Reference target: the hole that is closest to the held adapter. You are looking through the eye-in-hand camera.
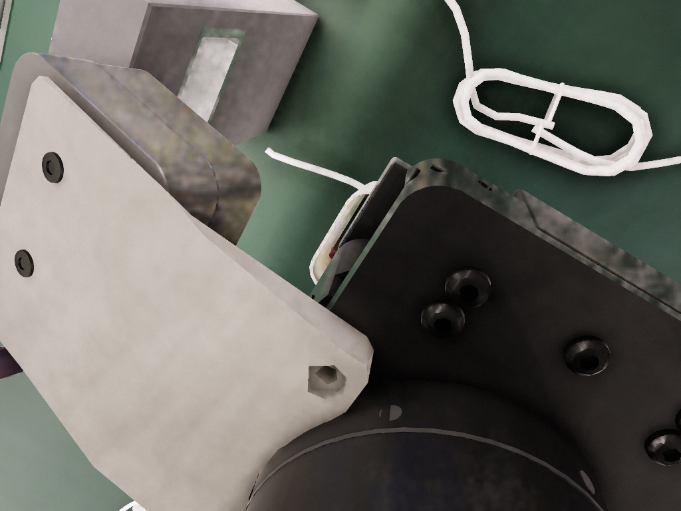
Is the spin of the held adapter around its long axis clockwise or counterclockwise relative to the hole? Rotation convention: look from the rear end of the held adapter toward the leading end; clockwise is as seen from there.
clockwise
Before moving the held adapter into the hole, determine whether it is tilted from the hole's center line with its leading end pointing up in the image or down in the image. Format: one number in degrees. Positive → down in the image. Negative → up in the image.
0
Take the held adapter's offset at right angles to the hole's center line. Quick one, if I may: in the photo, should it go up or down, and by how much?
Up, 13.1 mm
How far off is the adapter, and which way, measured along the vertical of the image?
13.1 mm toward the bottom
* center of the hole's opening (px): (203, 89)
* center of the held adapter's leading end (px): (337, 221)
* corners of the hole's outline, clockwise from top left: (202, 37), (241, 36), (203, 131), (163, 144)
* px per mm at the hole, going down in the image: 3.2
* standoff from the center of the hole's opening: 57.8 mm
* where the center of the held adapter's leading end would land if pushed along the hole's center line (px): (182, 125)
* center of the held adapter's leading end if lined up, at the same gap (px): (359, 185)
